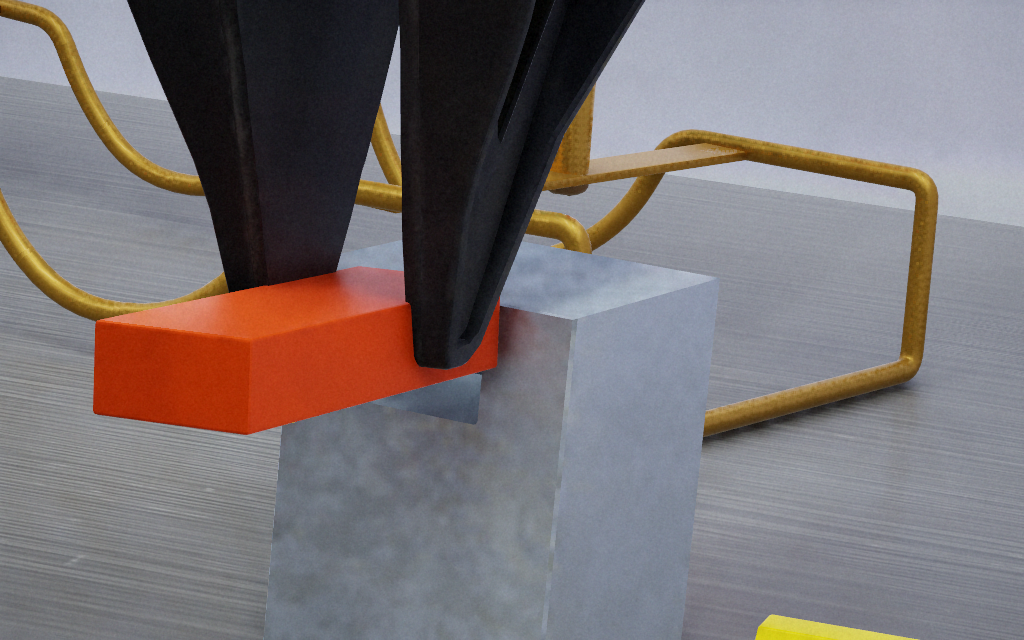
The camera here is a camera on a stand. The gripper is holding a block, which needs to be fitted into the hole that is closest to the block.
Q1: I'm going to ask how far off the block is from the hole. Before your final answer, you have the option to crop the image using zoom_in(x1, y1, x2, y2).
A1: zoom_in(100, 40, 700, 640)
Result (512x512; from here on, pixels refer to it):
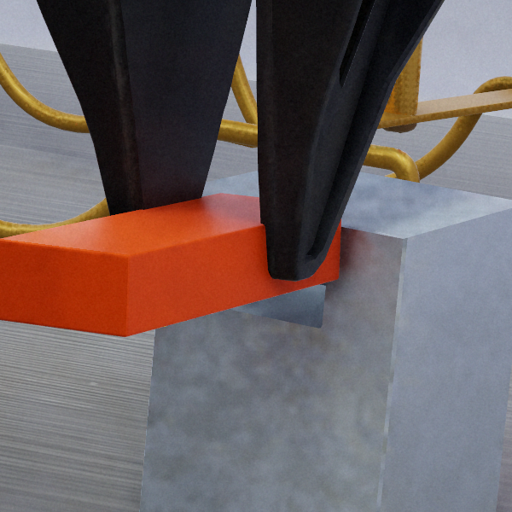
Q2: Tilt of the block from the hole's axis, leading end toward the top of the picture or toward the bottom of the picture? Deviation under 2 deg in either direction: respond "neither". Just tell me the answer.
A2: neither
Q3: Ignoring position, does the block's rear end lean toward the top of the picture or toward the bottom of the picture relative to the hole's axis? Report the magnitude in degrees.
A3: 1 deg up
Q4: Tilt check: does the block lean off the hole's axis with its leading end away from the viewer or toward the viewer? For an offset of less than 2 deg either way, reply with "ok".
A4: ok
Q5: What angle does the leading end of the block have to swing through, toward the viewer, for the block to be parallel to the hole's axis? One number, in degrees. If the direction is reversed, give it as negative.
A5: +1
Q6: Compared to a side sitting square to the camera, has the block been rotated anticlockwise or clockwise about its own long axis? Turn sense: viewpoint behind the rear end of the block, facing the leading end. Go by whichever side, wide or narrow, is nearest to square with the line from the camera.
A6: Clockwise
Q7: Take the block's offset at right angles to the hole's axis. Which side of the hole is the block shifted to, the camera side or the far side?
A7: The camera side, 6.7 mm.
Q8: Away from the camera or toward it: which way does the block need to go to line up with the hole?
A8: away
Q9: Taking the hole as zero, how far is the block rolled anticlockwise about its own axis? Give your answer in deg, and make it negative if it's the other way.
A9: +4
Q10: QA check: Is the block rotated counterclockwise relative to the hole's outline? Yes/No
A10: Yes
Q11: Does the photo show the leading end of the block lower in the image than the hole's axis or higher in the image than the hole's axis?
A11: Higher
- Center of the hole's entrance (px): (261, 276)
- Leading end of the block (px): (279, 235)
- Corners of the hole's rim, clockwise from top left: (202, 225), (329, 250), (321, 328), (195, 302)
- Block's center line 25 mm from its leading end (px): (213, 251)
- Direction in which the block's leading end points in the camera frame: [0.45, -0.11, 0.88]
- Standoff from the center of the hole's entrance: 1.2 mm
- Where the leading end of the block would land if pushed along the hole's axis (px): (282, 234)
